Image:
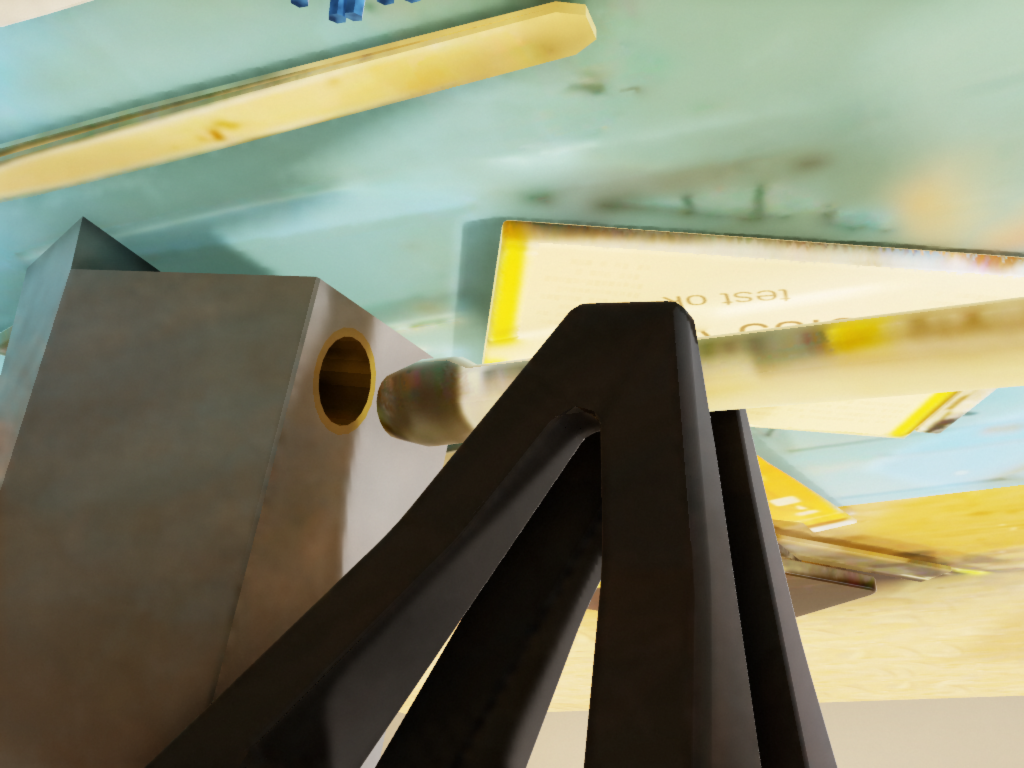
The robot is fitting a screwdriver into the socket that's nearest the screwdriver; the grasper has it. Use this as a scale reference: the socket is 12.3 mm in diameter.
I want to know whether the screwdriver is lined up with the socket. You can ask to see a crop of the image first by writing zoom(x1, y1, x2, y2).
zoom(240, 250, 590, 600)
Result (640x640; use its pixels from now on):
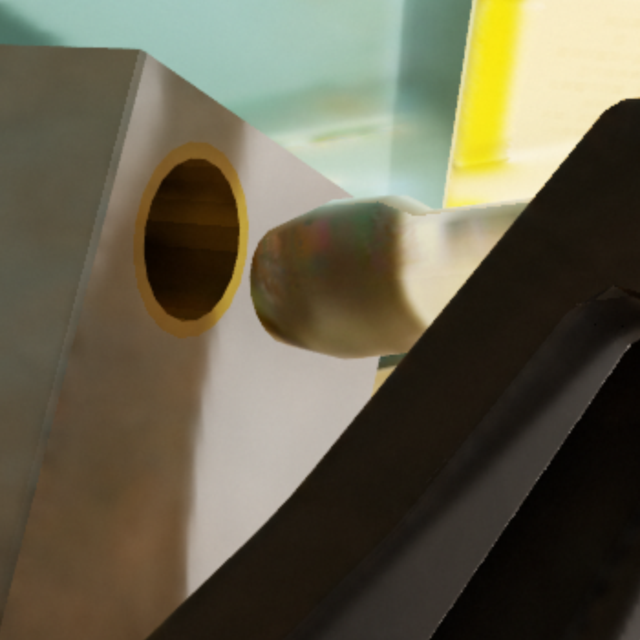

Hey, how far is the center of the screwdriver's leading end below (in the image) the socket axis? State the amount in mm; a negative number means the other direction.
2.7

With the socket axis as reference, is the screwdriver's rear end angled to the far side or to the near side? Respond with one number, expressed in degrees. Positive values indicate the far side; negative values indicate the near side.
-8

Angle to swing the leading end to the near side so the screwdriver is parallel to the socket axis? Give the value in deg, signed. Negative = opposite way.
8

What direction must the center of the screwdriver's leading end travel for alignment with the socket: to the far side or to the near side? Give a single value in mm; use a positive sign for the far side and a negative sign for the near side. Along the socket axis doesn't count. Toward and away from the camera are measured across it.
0.1

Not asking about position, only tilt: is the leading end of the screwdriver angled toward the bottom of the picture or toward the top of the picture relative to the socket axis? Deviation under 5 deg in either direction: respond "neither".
down
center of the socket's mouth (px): (193, 239)
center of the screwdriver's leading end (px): (290, 285)
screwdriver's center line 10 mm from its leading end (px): (398, 273)
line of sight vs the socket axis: 55 deg
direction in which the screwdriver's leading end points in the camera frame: [-0.82, 0.09, 0.56]
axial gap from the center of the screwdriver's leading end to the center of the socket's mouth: 8.9 mm
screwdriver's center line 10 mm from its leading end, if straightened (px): (409, 296)
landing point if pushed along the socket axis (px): (189, 275)
